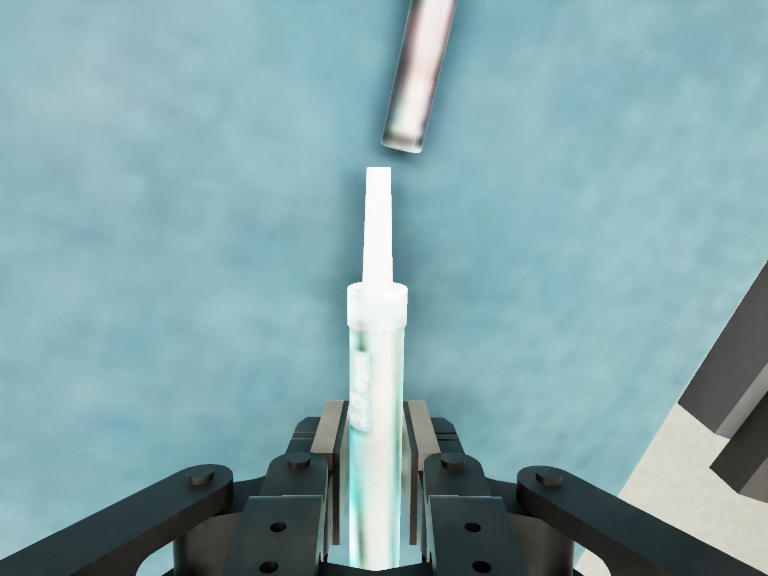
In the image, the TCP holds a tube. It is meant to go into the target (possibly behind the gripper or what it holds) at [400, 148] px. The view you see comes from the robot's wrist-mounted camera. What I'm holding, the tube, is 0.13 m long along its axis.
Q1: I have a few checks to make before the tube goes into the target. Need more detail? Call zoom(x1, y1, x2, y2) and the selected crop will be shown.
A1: zoom(250, 130, 440, 320)
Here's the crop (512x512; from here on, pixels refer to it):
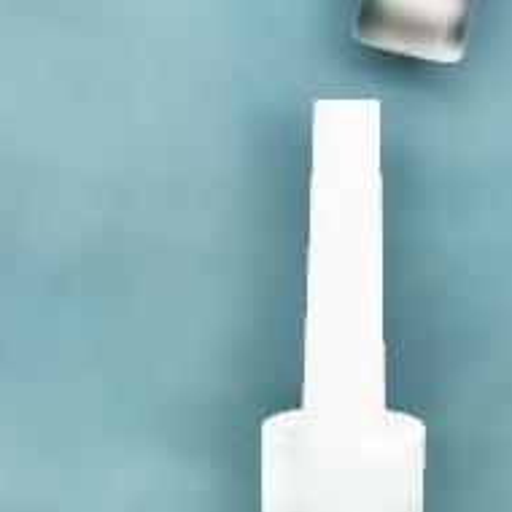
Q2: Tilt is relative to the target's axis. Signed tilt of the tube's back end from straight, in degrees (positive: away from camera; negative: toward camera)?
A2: -7.5°
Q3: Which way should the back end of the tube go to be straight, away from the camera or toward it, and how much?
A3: Away from the camera, 7.5 degrees.
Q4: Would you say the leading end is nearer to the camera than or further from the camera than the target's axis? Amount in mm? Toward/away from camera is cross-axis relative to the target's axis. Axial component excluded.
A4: Unclear from this view: probably between 17 mm nearer and 3 mm nearer. I'd look again from closer, or from another side.
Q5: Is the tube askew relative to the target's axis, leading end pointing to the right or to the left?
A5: Left
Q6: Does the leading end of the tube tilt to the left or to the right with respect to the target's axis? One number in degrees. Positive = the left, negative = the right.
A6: 12.0
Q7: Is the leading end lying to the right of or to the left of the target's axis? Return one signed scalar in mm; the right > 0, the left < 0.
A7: -4
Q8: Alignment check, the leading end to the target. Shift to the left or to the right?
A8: Right
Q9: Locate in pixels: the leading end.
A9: [347, 100]
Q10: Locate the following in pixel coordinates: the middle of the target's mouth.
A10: [405, 50]
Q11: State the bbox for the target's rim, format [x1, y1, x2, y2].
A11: [359, 38, 451, 61]
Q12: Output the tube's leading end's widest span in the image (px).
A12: 65 px
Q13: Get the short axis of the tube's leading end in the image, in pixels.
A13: 1 px
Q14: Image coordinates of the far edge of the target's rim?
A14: [405, 46]
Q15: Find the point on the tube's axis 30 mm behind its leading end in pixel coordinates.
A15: [343, 414]
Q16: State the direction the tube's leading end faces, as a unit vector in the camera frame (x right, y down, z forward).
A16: [0.01, -0.98, -0.21]
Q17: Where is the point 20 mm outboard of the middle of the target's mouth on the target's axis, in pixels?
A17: [361, 245]
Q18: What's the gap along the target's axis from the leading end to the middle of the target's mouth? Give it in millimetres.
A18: 5 mm
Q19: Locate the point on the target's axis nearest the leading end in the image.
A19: [394, 100]
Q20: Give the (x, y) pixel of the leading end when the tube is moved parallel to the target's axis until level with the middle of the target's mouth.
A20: [358, 46]
